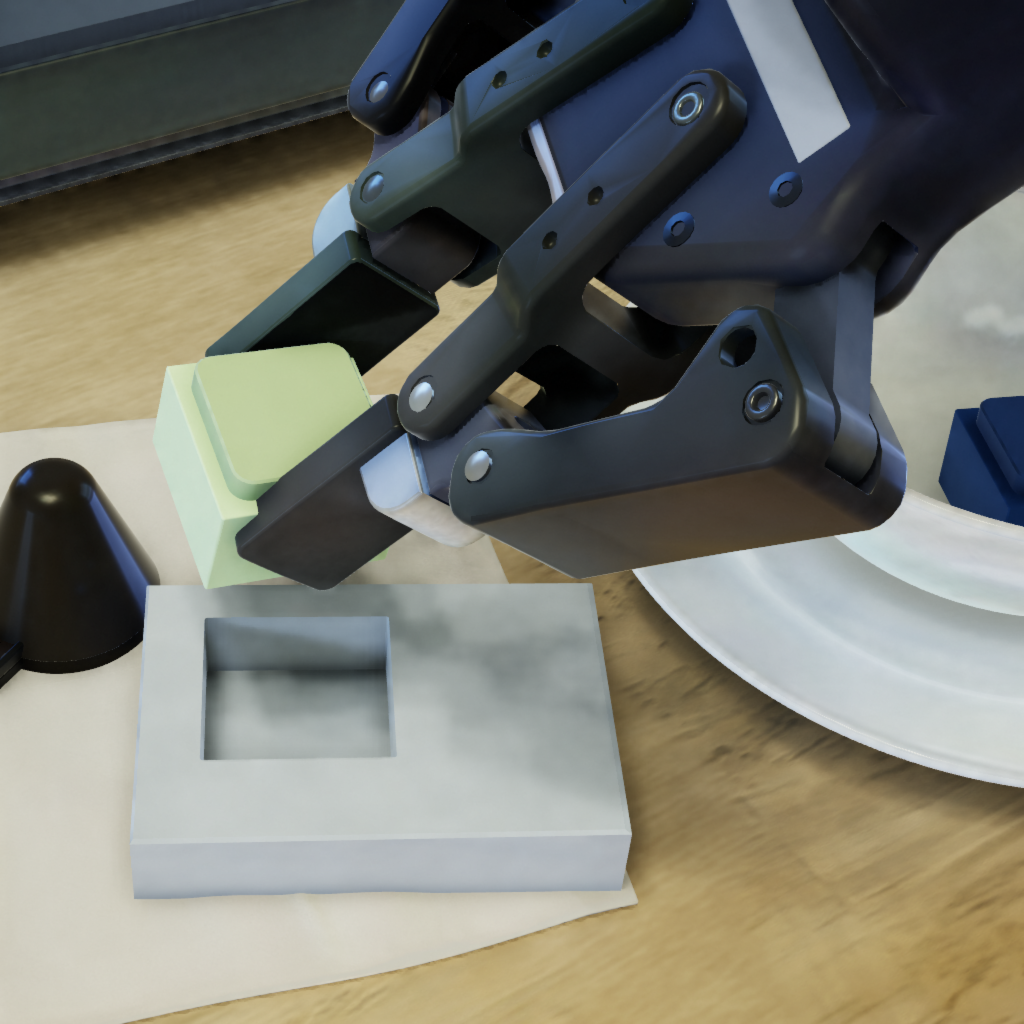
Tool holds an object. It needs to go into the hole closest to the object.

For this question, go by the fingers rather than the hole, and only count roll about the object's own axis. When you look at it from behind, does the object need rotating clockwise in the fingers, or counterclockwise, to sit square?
clockwise

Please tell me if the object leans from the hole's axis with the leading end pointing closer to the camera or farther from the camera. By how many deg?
Farther, 9°

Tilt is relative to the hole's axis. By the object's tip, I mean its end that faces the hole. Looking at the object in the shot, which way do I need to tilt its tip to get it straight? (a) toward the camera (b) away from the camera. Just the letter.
a
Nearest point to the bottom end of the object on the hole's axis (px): [298, 555]
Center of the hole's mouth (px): [298, 685]
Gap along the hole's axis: 32 mm

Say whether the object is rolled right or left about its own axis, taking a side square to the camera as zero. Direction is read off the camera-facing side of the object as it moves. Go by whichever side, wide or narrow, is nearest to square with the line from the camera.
Right
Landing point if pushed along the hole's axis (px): [269, 629]
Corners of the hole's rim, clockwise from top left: [204, 617], [389, 616], [396, 757], [199, 760]

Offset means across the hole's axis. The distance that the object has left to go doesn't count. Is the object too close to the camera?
No.

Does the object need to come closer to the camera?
Yes.
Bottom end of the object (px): [268, 499]

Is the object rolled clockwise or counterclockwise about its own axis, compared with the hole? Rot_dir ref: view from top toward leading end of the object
Counterclockwise

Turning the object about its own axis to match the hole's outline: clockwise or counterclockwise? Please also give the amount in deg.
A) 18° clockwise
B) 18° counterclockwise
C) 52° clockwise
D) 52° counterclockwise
A
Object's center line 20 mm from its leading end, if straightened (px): [267, 409]
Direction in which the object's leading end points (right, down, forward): [-0.25, 0.60, 0.76]
